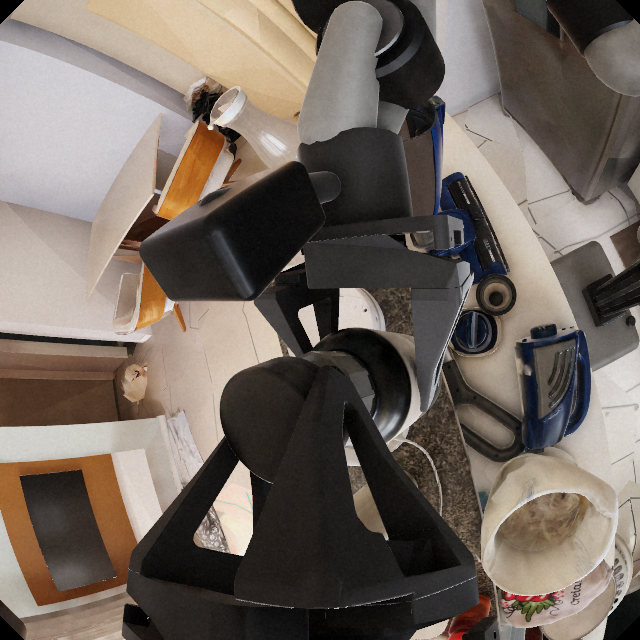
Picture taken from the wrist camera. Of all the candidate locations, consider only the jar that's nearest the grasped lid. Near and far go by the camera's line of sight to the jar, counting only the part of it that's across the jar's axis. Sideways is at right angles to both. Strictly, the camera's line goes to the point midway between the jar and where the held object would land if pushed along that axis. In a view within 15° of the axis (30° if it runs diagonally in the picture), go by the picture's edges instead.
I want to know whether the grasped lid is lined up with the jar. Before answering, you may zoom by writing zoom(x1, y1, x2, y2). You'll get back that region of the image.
zoom(210, 300, 420, 510)
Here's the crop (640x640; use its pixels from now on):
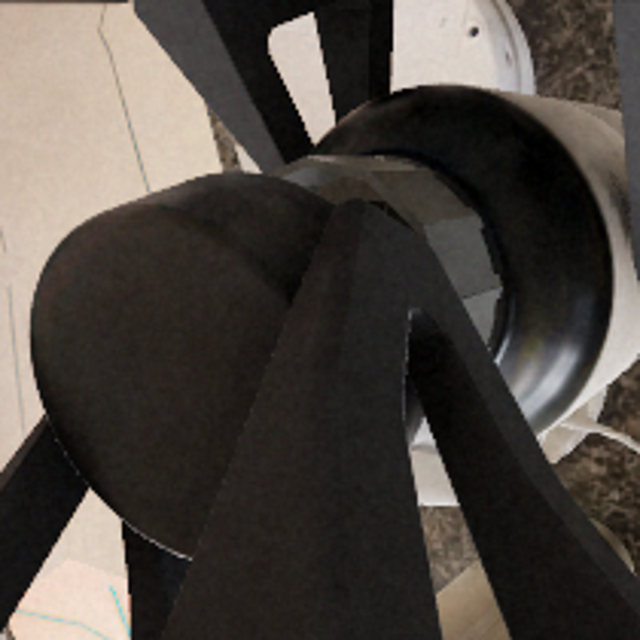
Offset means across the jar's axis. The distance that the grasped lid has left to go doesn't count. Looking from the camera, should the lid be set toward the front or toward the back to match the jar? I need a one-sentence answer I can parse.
It should be set toward the front.
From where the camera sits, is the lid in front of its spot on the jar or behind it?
behind
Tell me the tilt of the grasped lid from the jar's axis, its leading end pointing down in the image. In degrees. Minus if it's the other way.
-13
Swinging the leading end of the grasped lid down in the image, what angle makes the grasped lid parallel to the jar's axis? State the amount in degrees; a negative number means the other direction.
13
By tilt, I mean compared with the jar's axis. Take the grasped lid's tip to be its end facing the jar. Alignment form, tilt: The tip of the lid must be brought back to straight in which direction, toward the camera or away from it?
The tip must be brought back 3° toward the camera.
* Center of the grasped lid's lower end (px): [264, 342]
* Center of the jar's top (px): [315, 303]
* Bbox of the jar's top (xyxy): [205, 159, 445, 442]
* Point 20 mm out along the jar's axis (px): [222, 323]
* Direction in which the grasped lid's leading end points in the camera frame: [0.44, -0.10, 0.89]
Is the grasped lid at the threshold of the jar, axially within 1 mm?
No
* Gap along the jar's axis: 11 mm
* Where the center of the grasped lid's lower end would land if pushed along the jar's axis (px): [310, 330]
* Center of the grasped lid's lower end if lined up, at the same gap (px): [269, 313]
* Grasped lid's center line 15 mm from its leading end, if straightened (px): [187, 361]
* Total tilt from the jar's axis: 13 deg
